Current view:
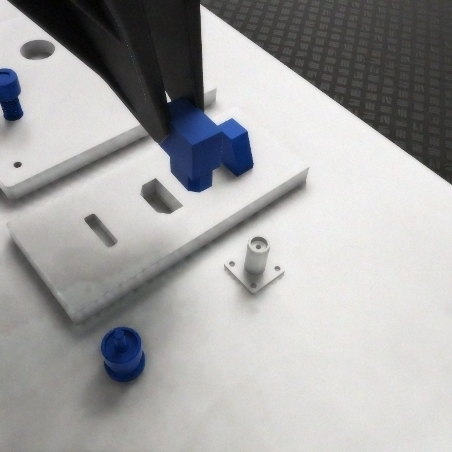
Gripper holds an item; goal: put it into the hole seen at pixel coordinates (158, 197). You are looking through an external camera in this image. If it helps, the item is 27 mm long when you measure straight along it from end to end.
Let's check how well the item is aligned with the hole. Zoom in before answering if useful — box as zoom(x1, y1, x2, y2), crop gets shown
zoom(50, 60, 280, 290)
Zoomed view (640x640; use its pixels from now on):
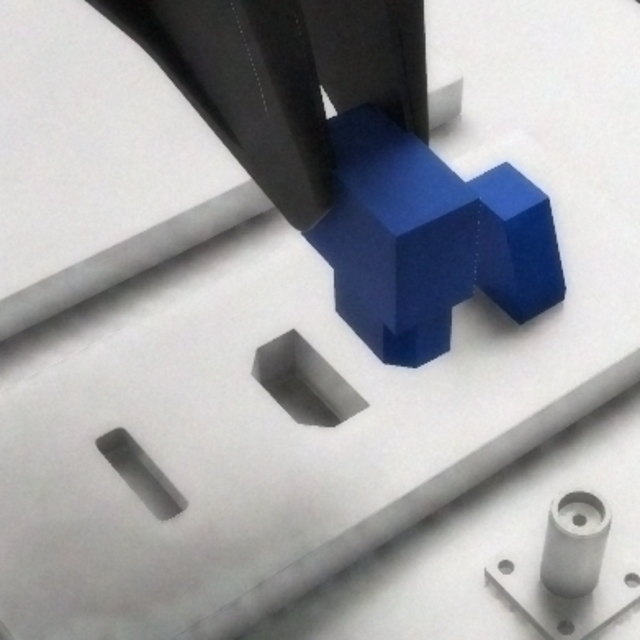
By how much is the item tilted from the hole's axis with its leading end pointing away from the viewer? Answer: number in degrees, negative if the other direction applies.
0
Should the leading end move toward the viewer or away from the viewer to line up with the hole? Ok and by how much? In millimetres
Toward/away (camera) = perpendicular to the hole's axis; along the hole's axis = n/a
Away, 9 mm
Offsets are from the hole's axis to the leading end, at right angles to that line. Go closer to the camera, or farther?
Farther.
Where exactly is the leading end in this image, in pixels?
[386, 323]
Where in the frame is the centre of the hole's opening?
[303, 381]
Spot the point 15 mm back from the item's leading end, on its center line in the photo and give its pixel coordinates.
[386, 238]
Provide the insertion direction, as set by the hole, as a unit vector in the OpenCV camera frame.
[-0.06, 0.61, 0.79]
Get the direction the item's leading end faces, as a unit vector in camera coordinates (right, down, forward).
[-0.06, 0.61, 0.79]
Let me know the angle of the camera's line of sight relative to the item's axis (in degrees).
43 degrees
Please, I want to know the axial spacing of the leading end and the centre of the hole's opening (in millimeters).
22 mm
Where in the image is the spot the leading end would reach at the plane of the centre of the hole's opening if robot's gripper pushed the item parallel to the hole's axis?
[384, 430]
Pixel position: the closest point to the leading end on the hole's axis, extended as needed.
[296, 273]
